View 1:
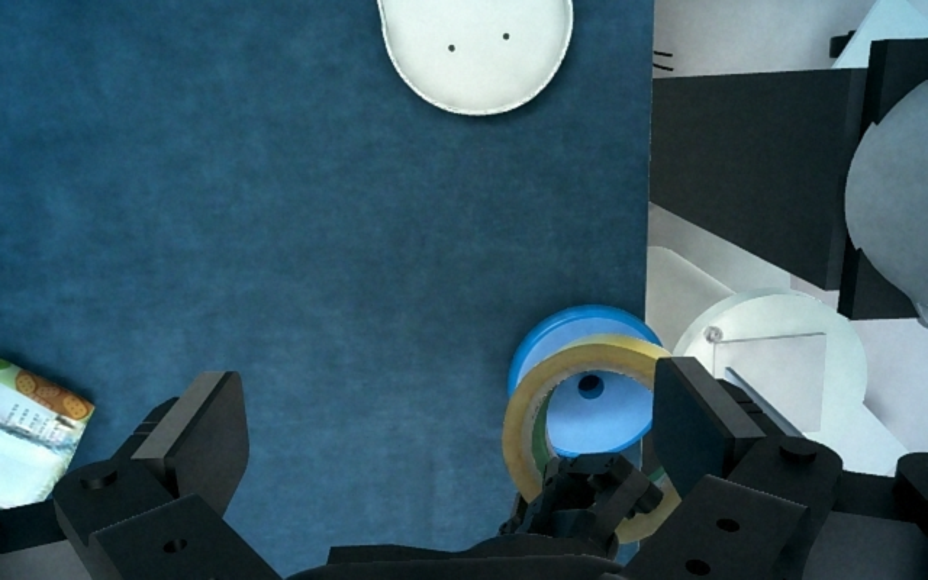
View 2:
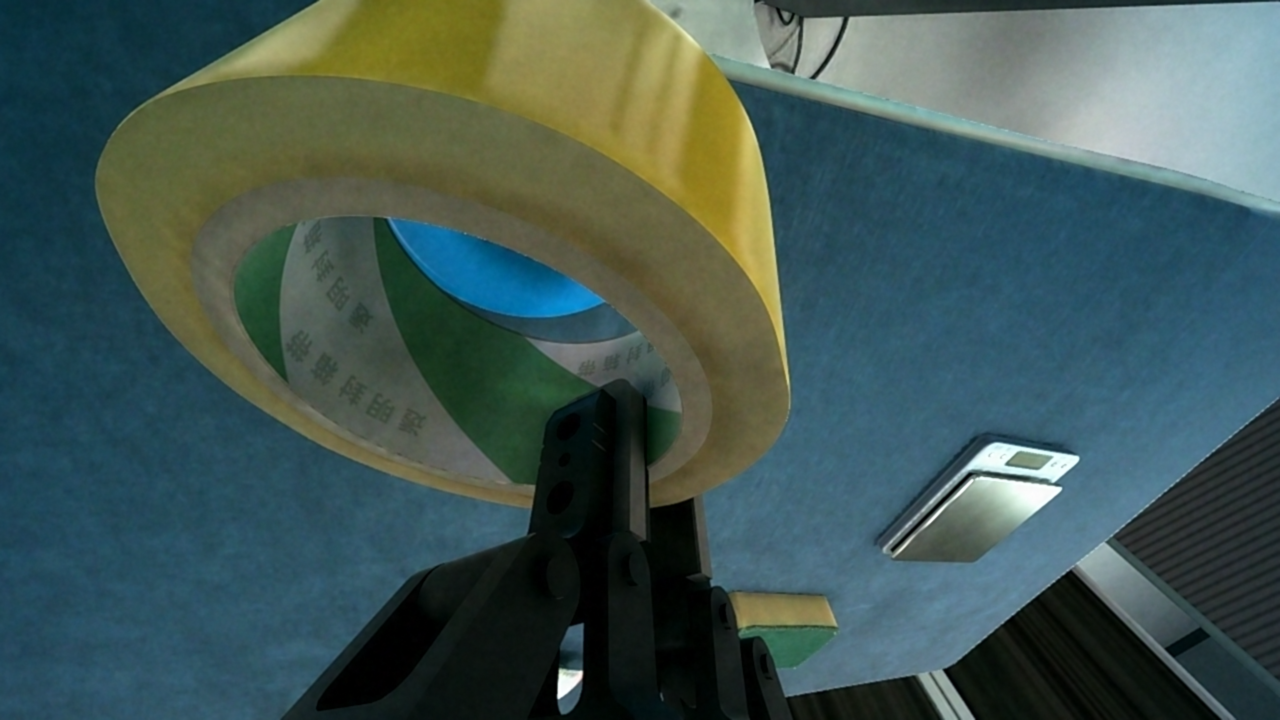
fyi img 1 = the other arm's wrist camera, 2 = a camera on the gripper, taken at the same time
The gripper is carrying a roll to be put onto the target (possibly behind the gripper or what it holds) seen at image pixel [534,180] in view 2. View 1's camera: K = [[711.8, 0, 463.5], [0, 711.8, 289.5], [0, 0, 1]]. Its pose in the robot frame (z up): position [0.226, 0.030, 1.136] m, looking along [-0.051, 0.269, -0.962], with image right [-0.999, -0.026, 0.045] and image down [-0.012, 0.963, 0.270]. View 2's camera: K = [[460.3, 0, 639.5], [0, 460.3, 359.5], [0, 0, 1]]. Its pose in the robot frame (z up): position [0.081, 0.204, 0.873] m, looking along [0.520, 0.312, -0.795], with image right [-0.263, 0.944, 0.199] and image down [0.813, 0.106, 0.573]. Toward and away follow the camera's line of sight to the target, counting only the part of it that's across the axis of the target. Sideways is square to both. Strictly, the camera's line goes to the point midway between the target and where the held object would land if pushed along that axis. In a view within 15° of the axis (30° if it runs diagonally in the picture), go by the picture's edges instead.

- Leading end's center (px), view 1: (609, 422)
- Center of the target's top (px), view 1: (591, 387)
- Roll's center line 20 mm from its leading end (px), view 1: (605, 430)
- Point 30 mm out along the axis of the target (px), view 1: (601, 407)
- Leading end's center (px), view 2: (539, 237)
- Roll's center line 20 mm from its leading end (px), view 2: (515, 296)
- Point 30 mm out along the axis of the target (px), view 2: (536, 209)
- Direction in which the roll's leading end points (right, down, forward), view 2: [0.12, -0.78, 0.61]
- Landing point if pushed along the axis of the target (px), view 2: (535, 181)
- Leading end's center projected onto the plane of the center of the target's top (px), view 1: (590, 387)
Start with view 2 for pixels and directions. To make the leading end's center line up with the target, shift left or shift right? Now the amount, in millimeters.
0.3 mm left
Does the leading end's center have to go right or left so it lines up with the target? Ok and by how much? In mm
0.3 mm left
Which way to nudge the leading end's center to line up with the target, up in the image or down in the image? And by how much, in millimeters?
0.3 mm up
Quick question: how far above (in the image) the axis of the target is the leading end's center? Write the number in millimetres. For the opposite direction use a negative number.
-0.3
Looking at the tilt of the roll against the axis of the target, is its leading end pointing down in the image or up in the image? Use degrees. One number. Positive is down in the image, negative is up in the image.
-16
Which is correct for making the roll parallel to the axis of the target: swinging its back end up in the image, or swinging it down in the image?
Up
